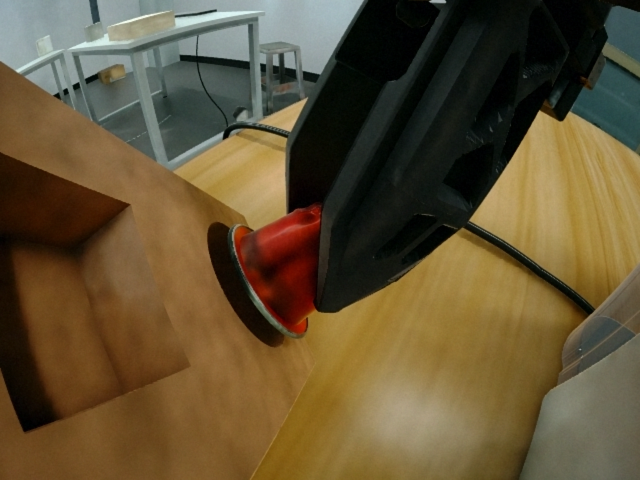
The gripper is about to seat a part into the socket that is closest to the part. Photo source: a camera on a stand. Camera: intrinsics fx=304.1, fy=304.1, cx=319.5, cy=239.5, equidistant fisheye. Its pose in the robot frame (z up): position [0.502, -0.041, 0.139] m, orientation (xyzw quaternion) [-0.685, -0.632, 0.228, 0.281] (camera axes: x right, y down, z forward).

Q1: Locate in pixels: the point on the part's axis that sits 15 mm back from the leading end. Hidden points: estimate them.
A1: [312, 253]
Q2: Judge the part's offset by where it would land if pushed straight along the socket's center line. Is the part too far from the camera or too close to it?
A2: Too far from the camera, by 3 mm.
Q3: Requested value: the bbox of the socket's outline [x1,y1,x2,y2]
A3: [207, 222, 284, 347]
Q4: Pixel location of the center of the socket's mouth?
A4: [249, 283]
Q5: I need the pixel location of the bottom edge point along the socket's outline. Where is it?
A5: [282, 343]
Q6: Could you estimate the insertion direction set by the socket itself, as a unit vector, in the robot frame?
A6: [0.24, -0.89, -0.39]
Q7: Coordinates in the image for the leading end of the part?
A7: [268, 281]
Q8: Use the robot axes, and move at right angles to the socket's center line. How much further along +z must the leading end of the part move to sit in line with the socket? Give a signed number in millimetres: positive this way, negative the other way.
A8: 3
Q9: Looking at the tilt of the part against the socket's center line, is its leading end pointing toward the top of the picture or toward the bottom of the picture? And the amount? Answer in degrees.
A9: down, 3.6°
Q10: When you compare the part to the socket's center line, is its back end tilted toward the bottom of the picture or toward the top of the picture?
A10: up
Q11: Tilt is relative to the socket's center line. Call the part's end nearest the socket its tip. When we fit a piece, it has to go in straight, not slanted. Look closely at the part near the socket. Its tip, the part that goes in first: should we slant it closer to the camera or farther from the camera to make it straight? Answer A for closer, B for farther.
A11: A
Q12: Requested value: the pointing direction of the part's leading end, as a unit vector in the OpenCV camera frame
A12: [-0.84, 0.53, 0.11]
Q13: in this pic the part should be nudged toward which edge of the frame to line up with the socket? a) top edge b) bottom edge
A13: a
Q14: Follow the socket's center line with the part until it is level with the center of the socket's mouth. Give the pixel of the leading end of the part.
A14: [255, 288]
